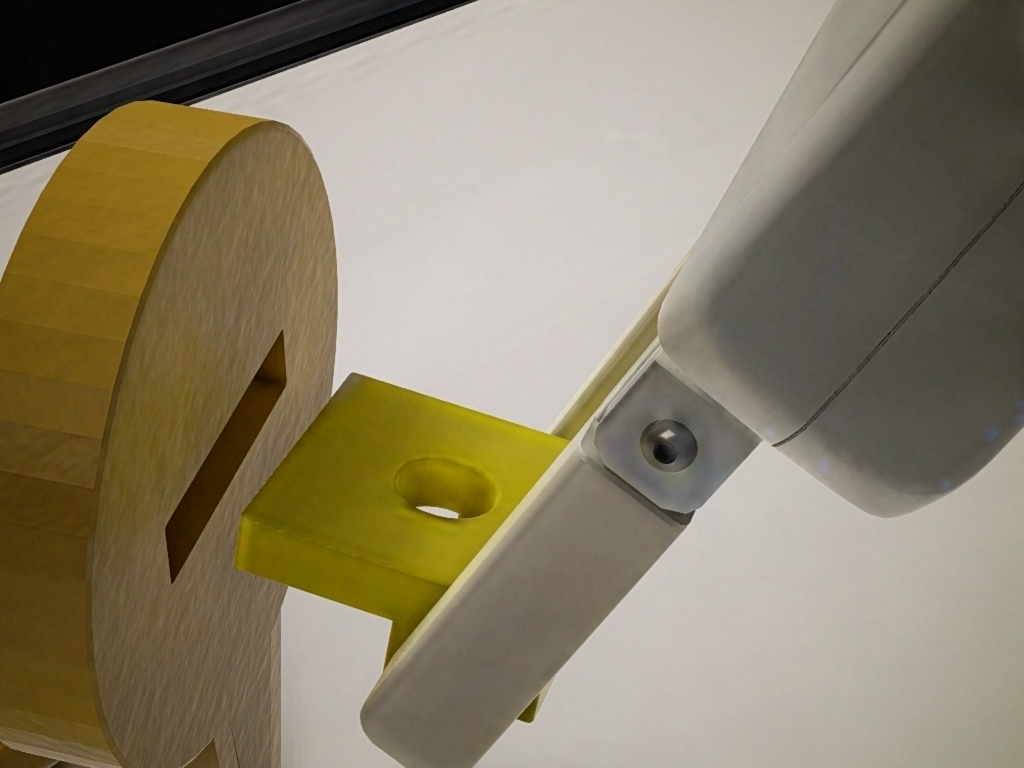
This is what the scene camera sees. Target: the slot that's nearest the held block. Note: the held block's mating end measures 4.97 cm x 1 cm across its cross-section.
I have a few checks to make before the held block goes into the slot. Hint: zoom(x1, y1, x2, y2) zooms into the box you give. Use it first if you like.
zoom(10, 150, 620, 760)
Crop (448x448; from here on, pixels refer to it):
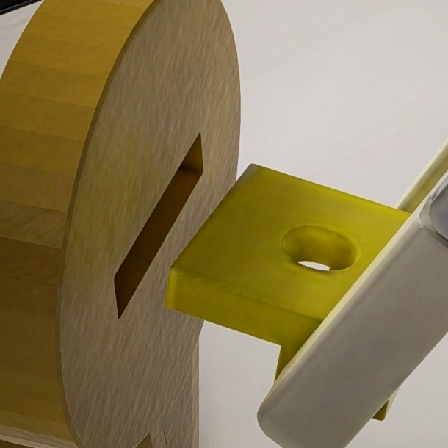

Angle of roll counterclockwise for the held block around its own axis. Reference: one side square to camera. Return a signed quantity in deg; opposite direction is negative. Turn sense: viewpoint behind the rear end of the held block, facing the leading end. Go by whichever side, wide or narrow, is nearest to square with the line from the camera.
34

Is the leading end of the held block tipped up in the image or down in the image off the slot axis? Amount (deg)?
up, 7°

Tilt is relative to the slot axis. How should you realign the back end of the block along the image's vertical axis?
Tilt it up

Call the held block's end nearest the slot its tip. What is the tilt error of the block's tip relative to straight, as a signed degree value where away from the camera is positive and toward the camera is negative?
-3°

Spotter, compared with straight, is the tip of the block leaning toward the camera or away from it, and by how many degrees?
Toward the camera, 3°

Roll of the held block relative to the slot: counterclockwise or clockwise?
clockwise

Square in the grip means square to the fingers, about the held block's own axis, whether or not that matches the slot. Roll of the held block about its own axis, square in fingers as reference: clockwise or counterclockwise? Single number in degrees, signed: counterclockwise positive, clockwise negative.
1

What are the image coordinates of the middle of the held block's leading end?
x=209, y=230

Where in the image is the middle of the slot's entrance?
x=161, y=221

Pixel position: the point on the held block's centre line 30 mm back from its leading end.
x=337, y=272

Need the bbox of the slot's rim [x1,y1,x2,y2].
[113, 130, 203, 320]

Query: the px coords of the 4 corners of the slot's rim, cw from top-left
x=200, y=130, x=203, y=172, x=118, y=320, x=113, y=277

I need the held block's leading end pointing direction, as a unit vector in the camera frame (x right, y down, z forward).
[-0.94, -0.30, 0.16]

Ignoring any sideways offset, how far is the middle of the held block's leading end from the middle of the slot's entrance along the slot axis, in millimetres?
11.1 mm

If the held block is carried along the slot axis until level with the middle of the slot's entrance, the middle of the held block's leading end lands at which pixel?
x=161, y=221
